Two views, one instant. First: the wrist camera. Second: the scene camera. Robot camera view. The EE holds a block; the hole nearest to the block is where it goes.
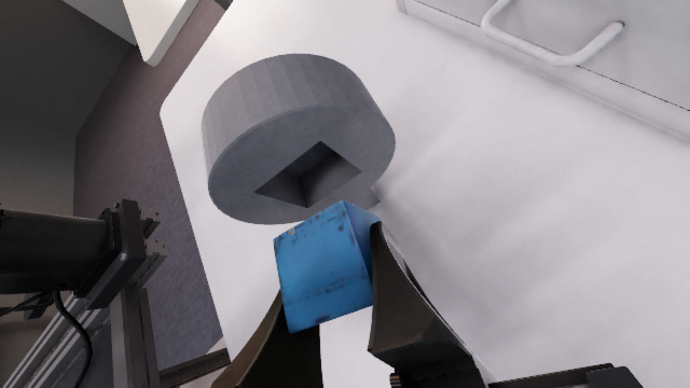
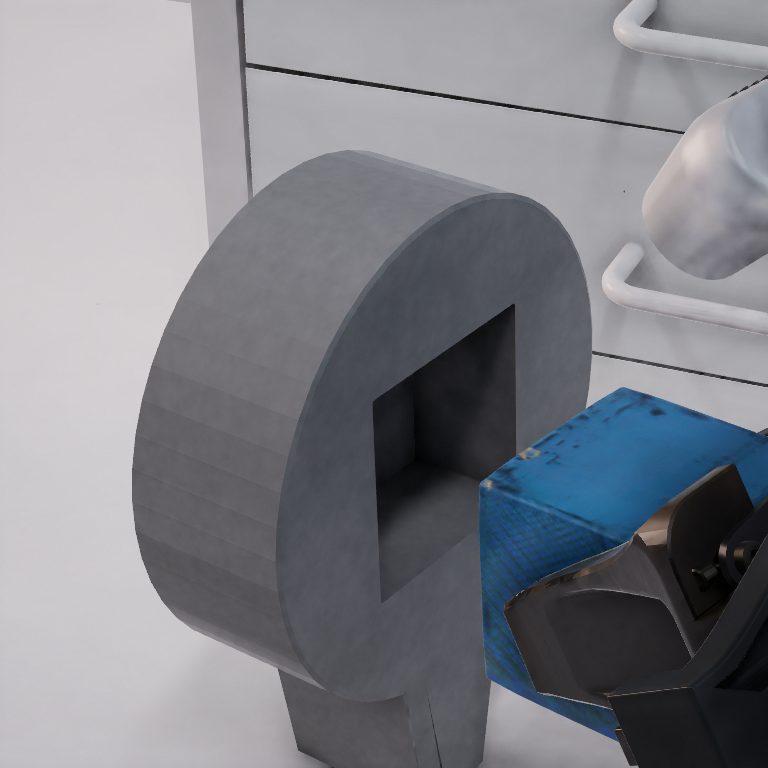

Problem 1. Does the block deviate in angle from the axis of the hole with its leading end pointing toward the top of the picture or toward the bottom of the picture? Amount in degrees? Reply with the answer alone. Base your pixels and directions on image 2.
1° up

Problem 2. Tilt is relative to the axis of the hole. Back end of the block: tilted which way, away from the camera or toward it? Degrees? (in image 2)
Toward the camera, 4°

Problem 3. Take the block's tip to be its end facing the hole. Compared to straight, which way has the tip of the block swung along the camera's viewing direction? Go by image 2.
Away from the camera

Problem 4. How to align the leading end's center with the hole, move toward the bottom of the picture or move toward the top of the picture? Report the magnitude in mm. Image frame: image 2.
8.0 mm up

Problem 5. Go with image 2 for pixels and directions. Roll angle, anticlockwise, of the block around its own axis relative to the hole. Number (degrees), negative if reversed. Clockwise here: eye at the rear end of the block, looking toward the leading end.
0
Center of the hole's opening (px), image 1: (312, 181)
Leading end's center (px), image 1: (330, 226)
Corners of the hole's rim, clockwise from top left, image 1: (253, 192), (320, 140), (362, 171), (307, 208)
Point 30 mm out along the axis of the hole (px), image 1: (328, 221)
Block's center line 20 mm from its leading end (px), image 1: (339, 257)
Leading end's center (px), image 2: (552, 530)
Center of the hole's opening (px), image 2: (448, 452)
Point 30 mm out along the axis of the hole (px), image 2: (561, 493)
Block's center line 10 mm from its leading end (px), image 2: (589, 545)
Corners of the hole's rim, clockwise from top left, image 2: (372, 401), (515, 302), (516, 496), (381, 604)
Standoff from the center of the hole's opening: 30.2 mm
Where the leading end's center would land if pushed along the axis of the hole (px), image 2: (439, 486)
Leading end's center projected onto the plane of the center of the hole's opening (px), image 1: (315, 187)
